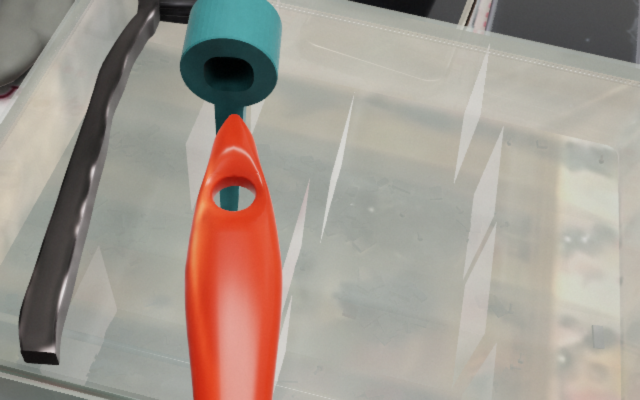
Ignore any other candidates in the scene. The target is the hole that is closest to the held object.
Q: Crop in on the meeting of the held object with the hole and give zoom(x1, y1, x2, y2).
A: zoom(140, 50, 340, 250)
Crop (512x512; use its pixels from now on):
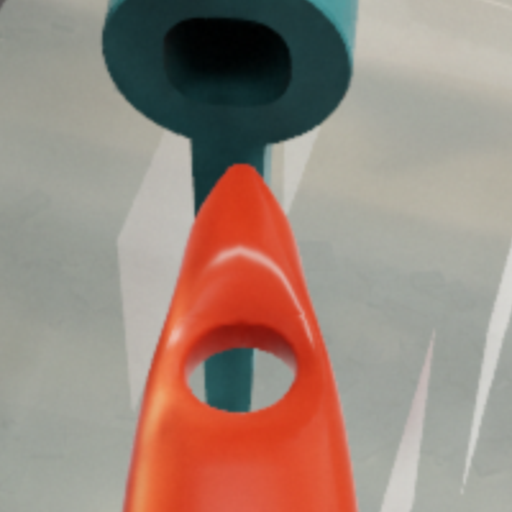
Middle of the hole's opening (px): (227, 62)
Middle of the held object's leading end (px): (242, 174)
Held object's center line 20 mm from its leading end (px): (241, 325)
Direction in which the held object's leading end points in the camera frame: [-0.06, -0.81, 0.58]
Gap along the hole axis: 4.6 mm
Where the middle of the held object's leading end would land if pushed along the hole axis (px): (246, 142)

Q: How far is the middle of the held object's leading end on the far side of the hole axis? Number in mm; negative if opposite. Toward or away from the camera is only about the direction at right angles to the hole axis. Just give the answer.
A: 11.4

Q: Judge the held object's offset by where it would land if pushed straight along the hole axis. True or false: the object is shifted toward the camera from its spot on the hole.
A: False

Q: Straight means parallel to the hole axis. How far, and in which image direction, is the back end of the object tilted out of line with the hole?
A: 5° to the right

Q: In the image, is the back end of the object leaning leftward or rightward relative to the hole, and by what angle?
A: Rightward, 5°
